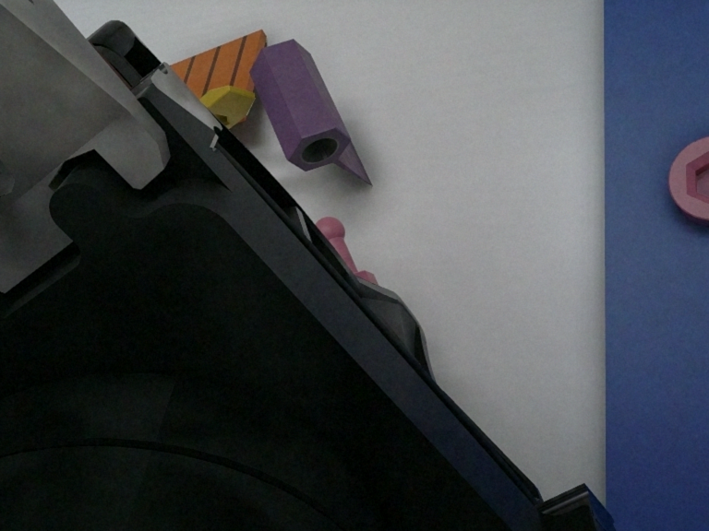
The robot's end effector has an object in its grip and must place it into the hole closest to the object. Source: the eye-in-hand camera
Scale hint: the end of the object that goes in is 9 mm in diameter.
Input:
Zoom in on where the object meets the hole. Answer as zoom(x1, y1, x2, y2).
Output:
zoom(200, 100, 380, 280)
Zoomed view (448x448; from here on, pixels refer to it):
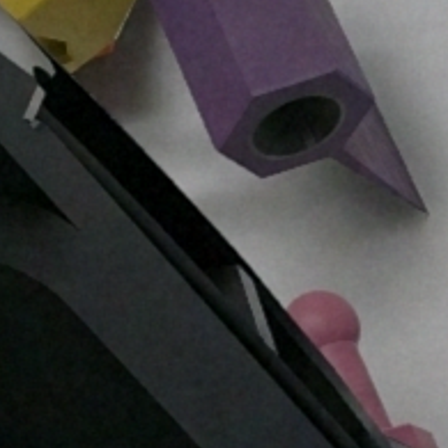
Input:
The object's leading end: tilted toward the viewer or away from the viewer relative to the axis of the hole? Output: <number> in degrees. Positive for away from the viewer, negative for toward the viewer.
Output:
-1
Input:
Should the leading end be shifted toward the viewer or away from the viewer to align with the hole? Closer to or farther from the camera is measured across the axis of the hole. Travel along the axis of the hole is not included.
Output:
away
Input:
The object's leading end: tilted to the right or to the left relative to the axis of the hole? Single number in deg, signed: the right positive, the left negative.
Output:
0
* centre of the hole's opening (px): (297, 126)
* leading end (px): (305, 297)
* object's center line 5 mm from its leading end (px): (321, 334)
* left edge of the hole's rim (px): (254, 145)
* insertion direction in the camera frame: [-0.37, -0.84, 0.40]
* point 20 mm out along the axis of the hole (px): (358, 261)
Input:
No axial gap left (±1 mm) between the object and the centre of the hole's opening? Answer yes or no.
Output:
no
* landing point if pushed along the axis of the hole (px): (231, 127)
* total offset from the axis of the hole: 9.0 mm
